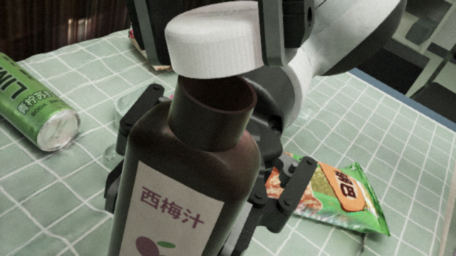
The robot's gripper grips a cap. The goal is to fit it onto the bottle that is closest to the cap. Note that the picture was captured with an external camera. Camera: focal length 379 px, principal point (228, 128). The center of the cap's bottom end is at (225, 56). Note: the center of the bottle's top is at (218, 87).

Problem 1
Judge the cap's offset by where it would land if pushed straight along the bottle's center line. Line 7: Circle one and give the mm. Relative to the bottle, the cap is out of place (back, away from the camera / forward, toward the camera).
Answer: Forward, toward the camera, 2 mm

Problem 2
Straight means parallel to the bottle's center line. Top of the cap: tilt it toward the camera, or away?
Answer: Toward

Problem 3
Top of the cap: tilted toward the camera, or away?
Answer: Away

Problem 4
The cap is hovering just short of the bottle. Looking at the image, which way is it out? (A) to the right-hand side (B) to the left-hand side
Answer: B

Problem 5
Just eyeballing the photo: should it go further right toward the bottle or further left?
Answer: It should go further right.

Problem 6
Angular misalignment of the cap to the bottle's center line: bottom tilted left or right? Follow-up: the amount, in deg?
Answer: right, 27°
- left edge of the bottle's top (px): (178, 73)
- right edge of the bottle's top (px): (257, 100)
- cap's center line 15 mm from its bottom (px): (218, 18)
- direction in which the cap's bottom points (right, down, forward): [0.16, 0.85, 0.50]
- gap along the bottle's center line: 16 mm
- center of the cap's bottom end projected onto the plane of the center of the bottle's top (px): (214, 89)
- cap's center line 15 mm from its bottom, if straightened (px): (236, 21)
